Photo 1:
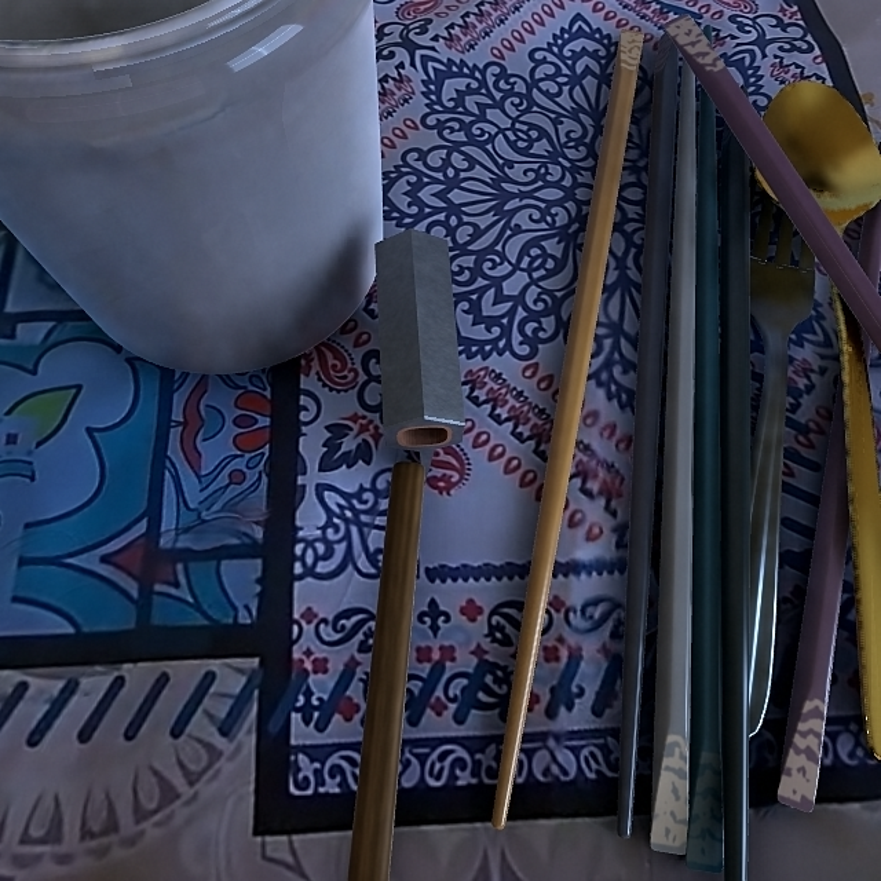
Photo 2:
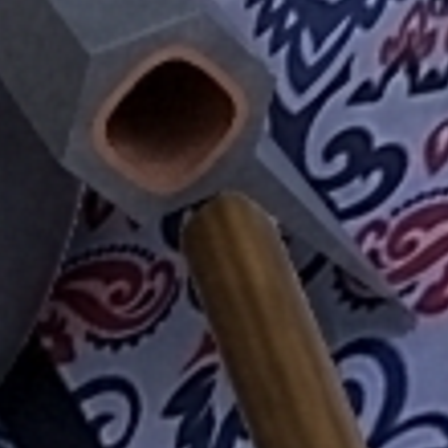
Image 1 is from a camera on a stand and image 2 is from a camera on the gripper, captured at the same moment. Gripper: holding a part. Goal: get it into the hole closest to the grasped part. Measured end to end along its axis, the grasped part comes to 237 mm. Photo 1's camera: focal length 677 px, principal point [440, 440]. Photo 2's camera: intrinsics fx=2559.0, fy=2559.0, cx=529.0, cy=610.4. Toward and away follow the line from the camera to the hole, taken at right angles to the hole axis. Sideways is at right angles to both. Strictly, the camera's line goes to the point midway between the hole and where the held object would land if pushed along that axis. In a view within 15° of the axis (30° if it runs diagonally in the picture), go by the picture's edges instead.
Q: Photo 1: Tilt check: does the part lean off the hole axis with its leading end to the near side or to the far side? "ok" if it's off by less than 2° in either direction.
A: far side
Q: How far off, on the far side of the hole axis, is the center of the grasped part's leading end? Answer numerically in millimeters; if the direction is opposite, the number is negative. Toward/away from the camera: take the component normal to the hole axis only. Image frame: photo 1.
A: 8.4
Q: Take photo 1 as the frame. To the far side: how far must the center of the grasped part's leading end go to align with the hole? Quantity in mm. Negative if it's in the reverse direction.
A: -8.4
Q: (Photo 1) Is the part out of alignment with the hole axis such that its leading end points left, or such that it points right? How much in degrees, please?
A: 8° right
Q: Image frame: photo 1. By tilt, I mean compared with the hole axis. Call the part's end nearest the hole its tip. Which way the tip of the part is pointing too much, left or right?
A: It points too much to the right.
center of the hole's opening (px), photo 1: [424, 436]
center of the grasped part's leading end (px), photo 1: [409, 466]
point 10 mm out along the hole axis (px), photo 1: [427, 482]
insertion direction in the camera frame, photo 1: [-0.07, -0.93, 0.36]
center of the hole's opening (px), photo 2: [171, 121]
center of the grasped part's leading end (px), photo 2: [225, 229]
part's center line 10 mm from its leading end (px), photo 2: [253, 301]
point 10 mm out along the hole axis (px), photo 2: [217, 183]
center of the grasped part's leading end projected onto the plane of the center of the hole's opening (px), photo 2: [209, 207]
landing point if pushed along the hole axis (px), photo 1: [408, 451]
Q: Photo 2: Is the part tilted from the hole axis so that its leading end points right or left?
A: right
